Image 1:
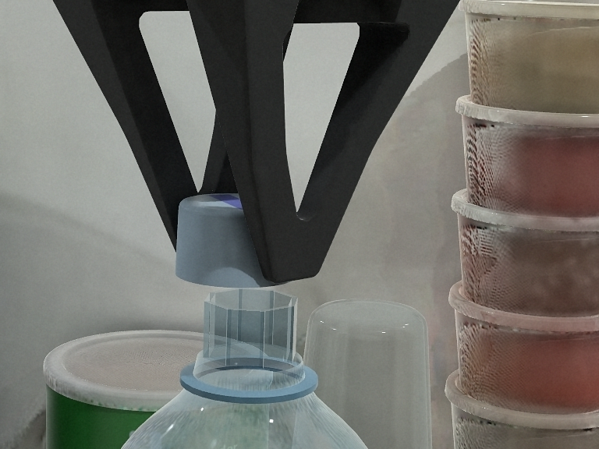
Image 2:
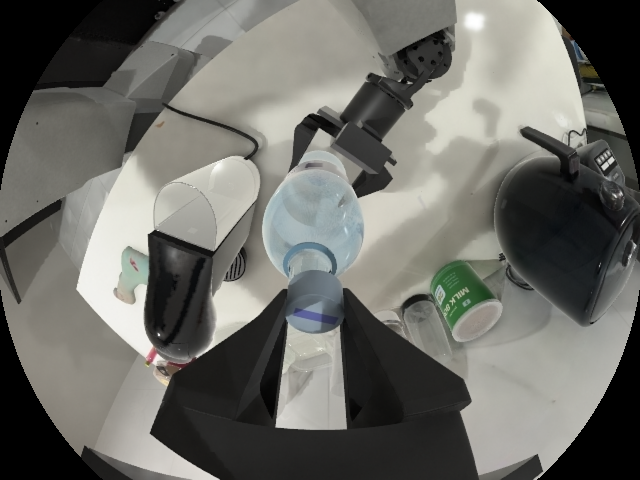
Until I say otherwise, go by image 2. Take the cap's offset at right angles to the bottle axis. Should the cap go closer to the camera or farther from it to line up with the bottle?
Farther
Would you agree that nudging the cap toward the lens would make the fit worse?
Yes
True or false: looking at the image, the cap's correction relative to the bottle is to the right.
False
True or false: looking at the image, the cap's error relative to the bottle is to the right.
True
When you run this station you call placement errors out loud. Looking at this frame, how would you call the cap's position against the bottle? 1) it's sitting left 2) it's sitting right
2
